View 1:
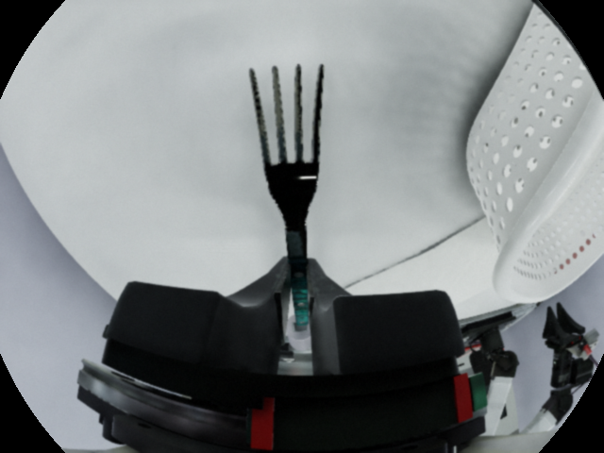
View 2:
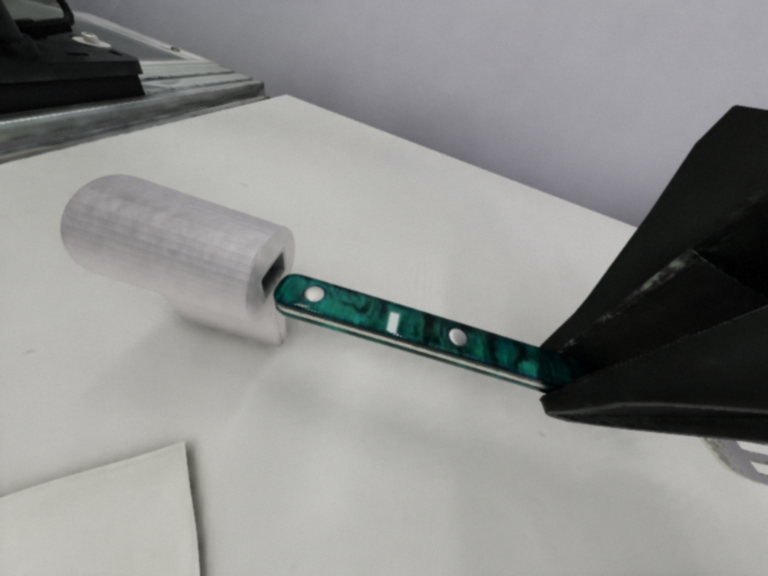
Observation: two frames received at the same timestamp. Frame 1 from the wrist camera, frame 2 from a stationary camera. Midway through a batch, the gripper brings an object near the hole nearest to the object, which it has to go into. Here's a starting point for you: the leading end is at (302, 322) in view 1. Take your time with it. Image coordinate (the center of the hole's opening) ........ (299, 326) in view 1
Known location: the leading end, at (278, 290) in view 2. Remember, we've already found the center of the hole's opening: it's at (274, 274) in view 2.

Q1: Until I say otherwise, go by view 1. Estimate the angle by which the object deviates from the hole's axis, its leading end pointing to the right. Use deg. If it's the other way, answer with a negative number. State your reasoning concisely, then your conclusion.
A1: Leading end at (302, 322)
50 mm back along its center line: (300, 303)
If it were straight, that would be at (299, 301)
The difference has a component of 0.5 px to the right
At about 1.21 px/mm, that's 0.5 / 1.21 = 0.4 mm
Its tail end leans asin(0.4 / 50) = 0° that way
Answer: 0
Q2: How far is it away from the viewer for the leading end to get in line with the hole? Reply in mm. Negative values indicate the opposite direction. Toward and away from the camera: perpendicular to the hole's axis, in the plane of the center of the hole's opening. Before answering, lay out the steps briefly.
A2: View 1: leading end at (302, 322), hole at (299, 326)
View 2: leading end at (278, 290), hole at (274, 274)
Let g be the gap along the axis, d the offset away from view 1's camera, and s the offset to the right in view 1
s ≈ 2.9 mm
In view 1 it looks 4.2 mm out along the axis: 0.34 g + 0.94 d - 0.02 s = 4.2
In view 2 it looks 2.7 mm out along the axis: 0.94 g + 0.29 d - 0.18 s = 2.7
Solving: g = 2.3 mm, d = 3.7 mm
Answer: -3.7
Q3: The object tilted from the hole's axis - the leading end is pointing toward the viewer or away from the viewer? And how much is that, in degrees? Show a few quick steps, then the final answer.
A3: If it were straight, the object would be seen about 21° from end-on
It's seen about 19° from end-on
Its tail end leans 21 - 19 = 2° toward the viewer, so its leading end points away from the viewer
Answer: away, 2°
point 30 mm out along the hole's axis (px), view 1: (298, 315)
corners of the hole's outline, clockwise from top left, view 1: (293, 322), (306, 321), (306, 330), (293, 331)
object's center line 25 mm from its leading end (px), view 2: (354, 313)
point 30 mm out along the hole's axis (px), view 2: (366, 304)
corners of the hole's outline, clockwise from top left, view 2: (282, 250), (284, 270), (265, 299), (261, 280)
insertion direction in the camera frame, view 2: [-0.95, -0.31, -0.07]
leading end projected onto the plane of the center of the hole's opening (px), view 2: (271, 288)
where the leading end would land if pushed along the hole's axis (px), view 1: (302, 322)
